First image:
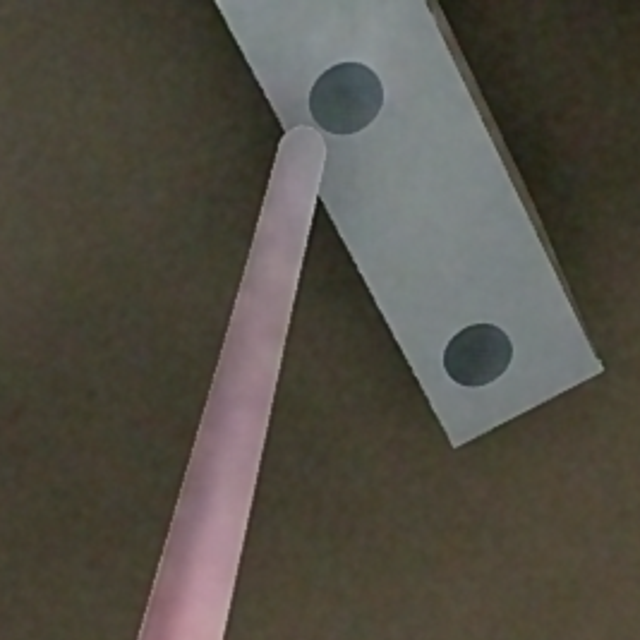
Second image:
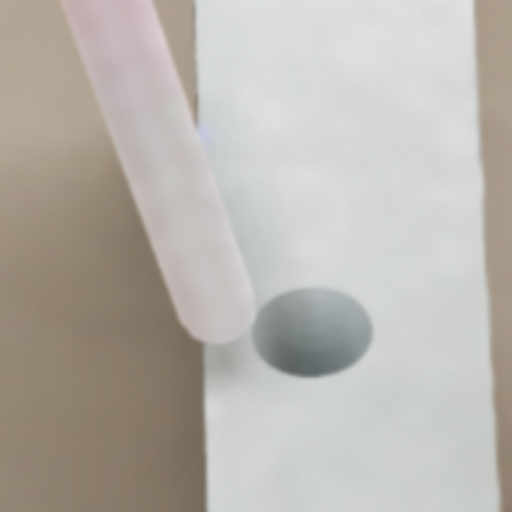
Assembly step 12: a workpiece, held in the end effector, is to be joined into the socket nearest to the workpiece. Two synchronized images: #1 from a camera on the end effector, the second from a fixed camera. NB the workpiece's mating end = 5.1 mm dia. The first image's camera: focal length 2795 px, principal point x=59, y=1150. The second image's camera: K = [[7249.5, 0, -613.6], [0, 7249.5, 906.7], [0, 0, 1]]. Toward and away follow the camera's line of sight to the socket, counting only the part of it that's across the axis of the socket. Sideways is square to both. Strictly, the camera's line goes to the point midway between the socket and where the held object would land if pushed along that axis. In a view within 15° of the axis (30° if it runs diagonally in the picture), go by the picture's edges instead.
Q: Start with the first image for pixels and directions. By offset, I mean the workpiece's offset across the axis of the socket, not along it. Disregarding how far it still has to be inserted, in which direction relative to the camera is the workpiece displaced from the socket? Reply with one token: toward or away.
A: away
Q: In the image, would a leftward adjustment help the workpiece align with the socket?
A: No
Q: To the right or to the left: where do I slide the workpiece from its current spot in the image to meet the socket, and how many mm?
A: To the right, 5.2 mm
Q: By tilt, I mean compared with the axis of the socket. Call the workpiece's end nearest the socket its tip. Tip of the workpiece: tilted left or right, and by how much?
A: Right by 14°
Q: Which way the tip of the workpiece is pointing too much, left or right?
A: It points too much to the right.
